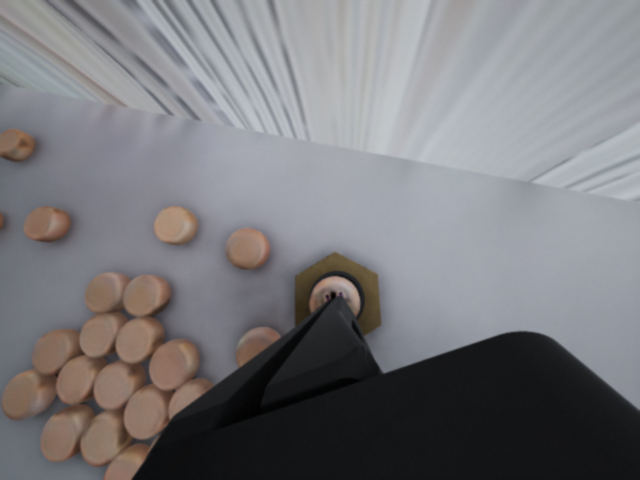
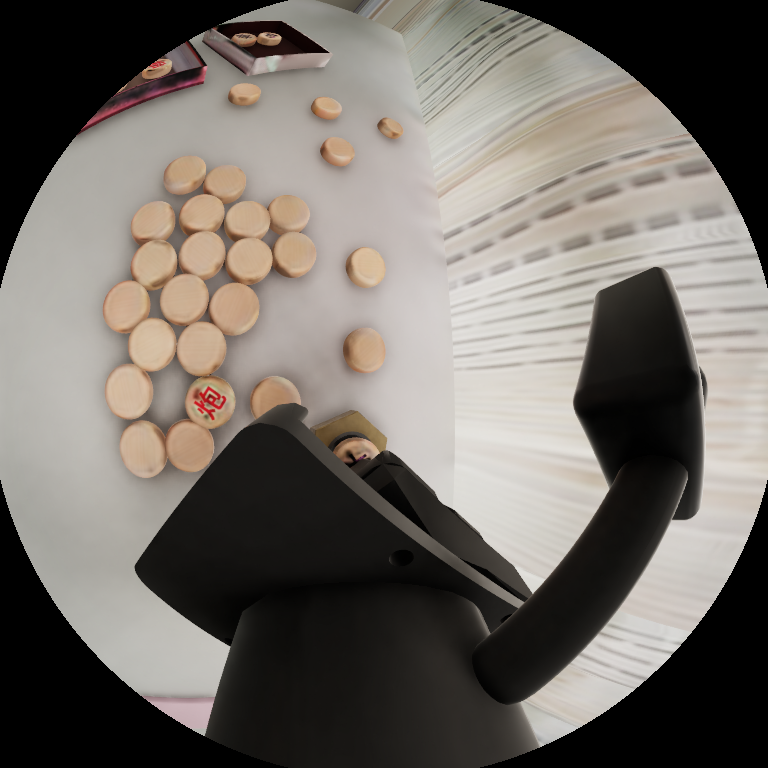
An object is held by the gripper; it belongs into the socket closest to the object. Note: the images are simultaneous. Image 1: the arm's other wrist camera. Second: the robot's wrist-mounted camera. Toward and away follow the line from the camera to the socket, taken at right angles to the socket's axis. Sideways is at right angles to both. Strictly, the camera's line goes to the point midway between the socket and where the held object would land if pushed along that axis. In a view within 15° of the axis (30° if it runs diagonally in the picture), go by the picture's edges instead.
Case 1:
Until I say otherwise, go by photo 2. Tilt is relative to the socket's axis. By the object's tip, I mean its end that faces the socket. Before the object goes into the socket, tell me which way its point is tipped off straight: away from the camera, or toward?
Away

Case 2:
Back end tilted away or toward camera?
toward

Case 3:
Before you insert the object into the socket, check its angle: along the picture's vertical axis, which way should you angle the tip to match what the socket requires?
Down
